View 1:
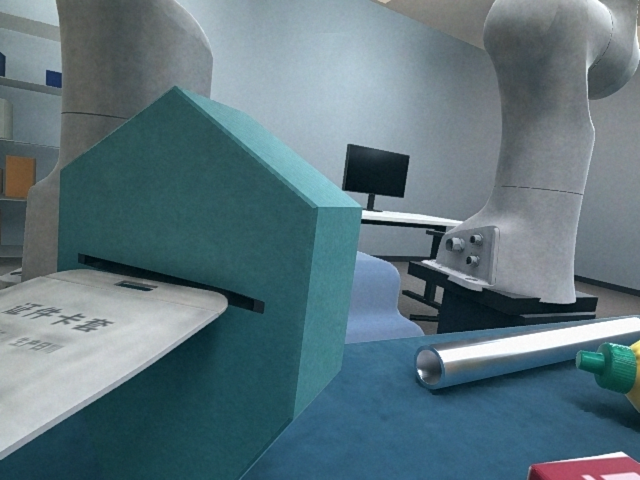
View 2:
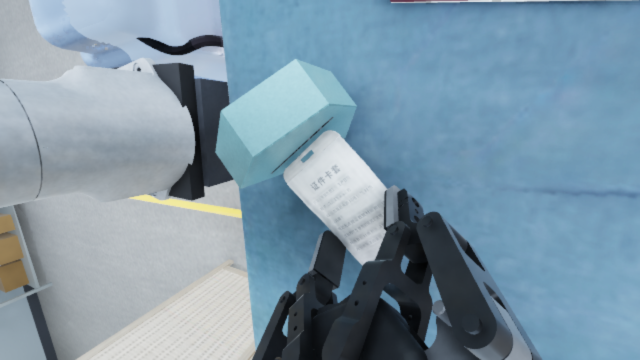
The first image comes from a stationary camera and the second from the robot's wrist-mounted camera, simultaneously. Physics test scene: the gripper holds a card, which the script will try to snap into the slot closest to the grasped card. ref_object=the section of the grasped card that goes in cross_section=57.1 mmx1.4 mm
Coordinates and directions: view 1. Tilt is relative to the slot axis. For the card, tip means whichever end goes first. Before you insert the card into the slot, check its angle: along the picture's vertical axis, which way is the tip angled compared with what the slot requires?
Up

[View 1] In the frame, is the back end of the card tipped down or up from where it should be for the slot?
down

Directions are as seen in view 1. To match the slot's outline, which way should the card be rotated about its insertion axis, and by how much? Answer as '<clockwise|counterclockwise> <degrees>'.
clockwise 3.9

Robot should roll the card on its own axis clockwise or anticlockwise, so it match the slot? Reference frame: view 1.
clockwise
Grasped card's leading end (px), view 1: x=148, y=280
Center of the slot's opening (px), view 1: x=159, y=278
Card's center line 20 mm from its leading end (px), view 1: x=73, y=314
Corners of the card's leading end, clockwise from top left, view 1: x=83, y=267, x=226, y=292, x=226, y=296, x=83, y=271
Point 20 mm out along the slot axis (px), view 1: x=87, y=294
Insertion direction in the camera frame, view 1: [0.41, -0.07, 0.91]
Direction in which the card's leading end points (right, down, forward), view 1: [0.39, -0.26, 0.88]
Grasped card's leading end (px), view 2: x=302, y=152
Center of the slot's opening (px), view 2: x=299, y=147
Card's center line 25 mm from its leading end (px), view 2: x=327, y=178
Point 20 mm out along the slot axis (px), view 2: x=316, y=171
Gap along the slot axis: 4 mm
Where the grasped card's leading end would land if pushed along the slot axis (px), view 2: x=299, y=147
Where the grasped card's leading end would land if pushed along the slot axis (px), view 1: x=160, y=278
